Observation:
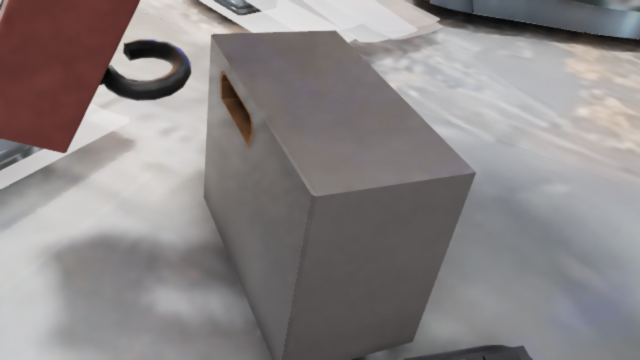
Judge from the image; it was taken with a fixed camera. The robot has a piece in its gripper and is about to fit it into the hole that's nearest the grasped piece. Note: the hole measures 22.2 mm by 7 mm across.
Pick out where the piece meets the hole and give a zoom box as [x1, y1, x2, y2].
[40, 0, 300, 260]
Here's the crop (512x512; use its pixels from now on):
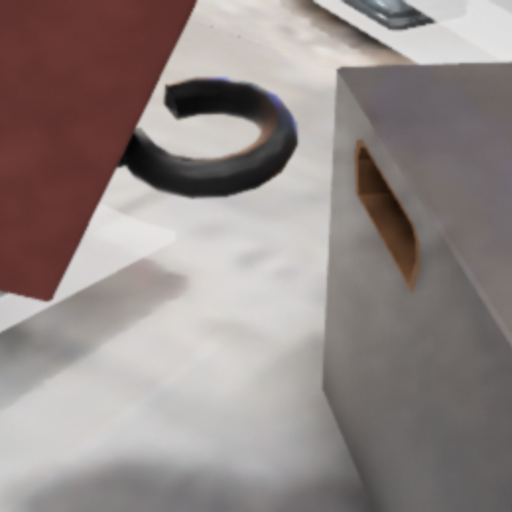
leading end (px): (296, 122)
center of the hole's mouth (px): (384, 211)
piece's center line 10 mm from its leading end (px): (209, 135)
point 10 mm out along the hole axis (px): (297, 218)
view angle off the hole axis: 73°
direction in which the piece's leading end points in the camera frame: [0.92, -0.21, 0.33]
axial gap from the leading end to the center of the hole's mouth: 6.8 mm
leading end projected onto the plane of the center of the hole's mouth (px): (353, 119)
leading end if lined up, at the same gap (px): (325, 215)

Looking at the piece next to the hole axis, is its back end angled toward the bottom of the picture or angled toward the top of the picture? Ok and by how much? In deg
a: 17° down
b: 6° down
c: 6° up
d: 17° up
b

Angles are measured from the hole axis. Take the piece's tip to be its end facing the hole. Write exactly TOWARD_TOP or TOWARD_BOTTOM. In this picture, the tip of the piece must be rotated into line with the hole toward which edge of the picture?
TOWARD_BOTTOM

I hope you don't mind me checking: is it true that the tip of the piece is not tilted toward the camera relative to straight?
No

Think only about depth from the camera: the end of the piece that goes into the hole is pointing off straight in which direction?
Toward the camera

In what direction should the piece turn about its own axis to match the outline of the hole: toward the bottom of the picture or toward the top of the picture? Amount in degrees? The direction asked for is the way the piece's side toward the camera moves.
8° up

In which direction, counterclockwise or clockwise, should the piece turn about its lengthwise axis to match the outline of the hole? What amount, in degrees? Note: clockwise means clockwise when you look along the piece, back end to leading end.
8° counterclockwise

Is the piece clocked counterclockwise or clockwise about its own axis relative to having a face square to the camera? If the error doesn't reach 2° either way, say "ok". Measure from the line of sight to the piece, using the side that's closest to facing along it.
clockwise

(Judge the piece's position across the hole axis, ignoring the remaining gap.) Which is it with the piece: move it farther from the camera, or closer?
Move it closer to the camera, 9.5 mm.
